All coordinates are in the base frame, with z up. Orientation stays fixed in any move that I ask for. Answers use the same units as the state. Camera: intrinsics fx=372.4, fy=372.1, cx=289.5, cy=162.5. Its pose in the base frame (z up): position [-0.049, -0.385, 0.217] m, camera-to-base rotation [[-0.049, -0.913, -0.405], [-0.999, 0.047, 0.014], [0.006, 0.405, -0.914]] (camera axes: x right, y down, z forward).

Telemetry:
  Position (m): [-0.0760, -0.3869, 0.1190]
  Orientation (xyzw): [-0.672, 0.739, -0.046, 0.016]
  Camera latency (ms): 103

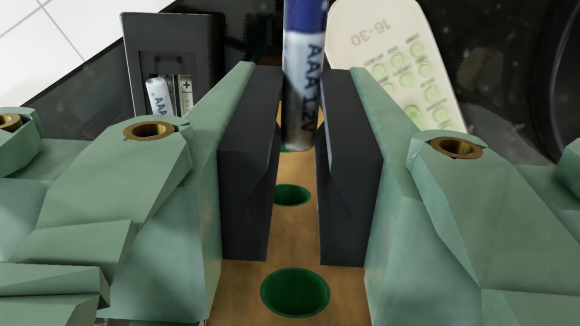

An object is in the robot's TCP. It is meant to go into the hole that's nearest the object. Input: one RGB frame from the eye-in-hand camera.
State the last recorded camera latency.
103 ms

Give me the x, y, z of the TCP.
[-0.0760, -0.3869, 0.1190]

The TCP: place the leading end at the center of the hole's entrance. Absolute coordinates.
[-0.0923, -0.3830, 0.1194]

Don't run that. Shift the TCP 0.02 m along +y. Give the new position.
[-0.0760, -0.3669, 0.1190]
